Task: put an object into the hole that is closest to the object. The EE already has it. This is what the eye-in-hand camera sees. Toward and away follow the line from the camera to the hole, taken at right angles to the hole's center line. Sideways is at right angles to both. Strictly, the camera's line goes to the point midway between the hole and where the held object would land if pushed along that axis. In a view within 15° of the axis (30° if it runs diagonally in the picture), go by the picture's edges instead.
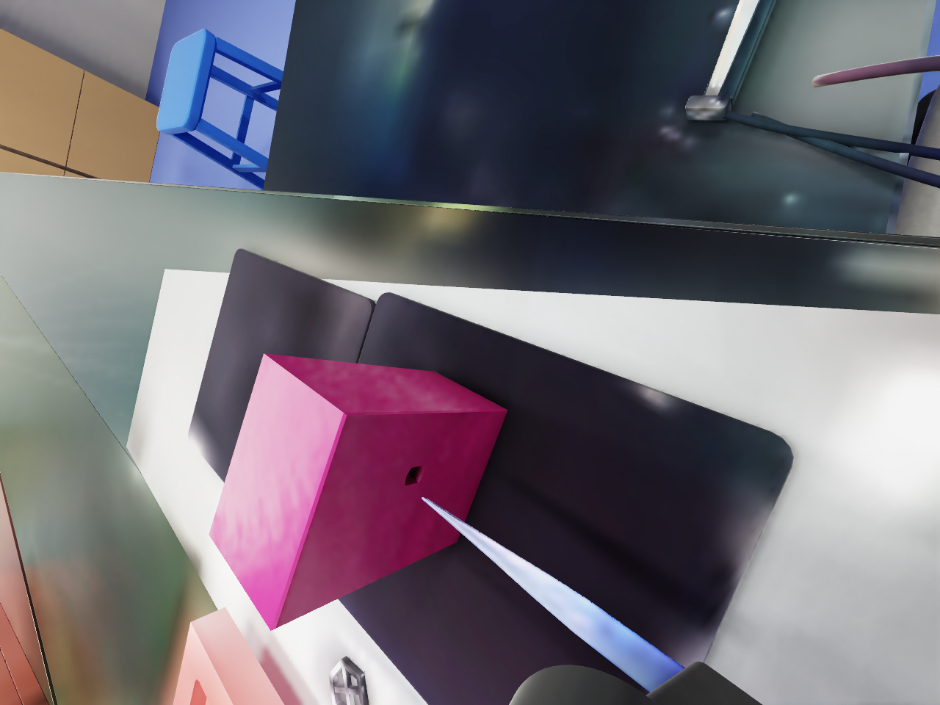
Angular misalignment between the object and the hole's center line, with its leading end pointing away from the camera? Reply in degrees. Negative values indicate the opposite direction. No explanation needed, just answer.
-10

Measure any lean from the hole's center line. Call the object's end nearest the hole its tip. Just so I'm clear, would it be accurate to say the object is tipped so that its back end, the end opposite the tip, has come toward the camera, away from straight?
No

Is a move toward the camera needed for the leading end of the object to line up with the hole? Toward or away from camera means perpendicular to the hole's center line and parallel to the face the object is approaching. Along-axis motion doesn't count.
no

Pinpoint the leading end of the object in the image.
(424, 498)

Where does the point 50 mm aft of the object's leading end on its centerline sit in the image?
(589, 622)

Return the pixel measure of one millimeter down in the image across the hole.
3.4

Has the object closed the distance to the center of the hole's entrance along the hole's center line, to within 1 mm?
no

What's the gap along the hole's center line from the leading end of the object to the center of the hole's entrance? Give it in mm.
9.7 mm

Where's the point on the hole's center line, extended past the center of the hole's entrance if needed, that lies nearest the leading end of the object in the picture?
(437, 492)

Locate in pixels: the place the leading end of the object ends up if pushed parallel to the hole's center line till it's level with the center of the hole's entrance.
(402, 480)
